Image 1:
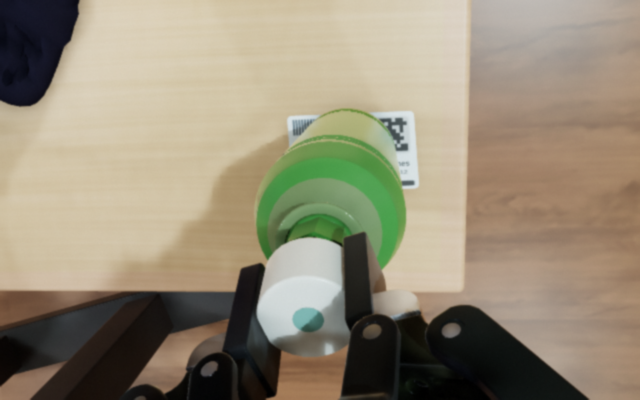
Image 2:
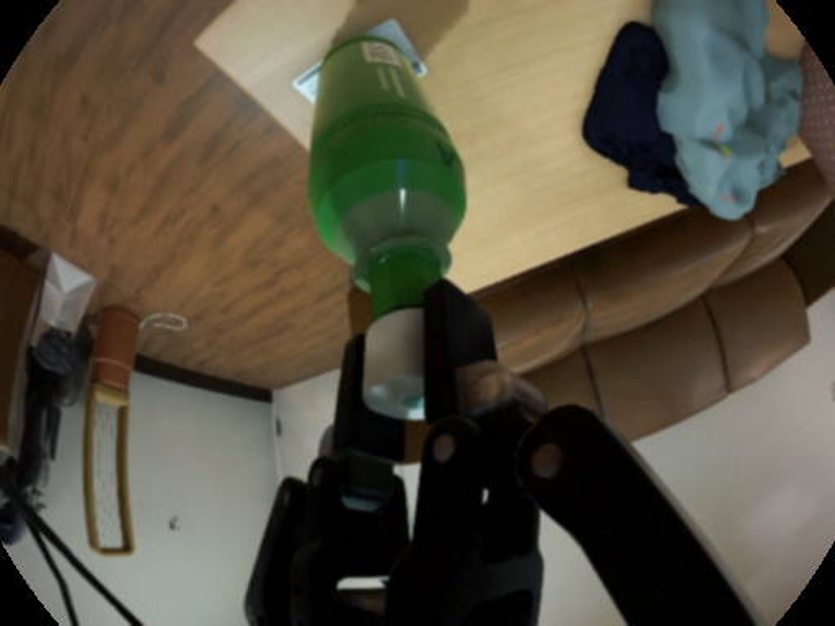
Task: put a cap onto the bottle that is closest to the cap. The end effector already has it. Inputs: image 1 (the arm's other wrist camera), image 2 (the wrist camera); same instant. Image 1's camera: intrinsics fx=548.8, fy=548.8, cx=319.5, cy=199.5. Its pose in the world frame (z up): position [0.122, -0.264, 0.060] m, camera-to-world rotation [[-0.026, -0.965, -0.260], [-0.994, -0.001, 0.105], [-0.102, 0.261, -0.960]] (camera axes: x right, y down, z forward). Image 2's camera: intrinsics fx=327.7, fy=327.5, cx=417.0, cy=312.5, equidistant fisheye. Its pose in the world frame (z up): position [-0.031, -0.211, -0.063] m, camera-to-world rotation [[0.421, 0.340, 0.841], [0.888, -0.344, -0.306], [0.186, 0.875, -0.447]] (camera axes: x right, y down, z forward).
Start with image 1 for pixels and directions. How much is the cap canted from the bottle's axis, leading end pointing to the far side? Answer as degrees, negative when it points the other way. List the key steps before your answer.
If it were straight, the cap would be seen about 24° from end-on
It's seen about 37° from end-on
Its back end leans 37 - 24 = 13° to the far side, so its leading end points to the near side
Answer: -13
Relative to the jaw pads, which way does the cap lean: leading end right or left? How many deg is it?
0°
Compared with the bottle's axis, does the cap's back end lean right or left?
right
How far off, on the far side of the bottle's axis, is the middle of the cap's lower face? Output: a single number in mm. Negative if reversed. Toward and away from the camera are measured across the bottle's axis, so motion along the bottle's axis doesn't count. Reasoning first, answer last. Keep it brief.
Image 1: leading end at (312, 276), bottle at (314, 267)
Image 2: leading end at (416, 338), bottle at (413, 320)
Let g be the gap along the axis, d the offset away from image 1's camera, and s the offset to the right in image 1
s ≈ 0.1 mm
In image 1 it looks 2.7 mm out along the axis: 0.39 g + 0.92 d = 2.7
In image 2 it looks 5.4 mm out along the axis: 0.9 g - 0.43 d + 0.03 s = 5.4
Solving: g = 6.2 mm, d = 0.3 mm
Answer: +0.3
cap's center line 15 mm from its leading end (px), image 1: (309, 307)
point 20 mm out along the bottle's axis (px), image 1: (306, 293)
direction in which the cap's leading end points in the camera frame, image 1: [0.05, -0.48, 0.87]
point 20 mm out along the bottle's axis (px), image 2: (425, 382)
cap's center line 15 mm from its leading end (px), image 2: (418, 383)
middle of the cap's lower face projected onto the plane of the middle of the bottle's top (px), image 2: (412, 320)
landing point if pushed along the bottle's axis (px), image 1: (314, 268)
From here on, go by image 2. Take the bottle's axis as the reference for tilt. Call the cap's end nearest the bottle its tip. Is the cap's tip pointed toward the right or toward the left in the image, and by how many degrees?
Toward the right, 7°
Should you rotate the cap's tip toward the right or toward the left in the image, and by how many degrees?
Toward the left, 7°
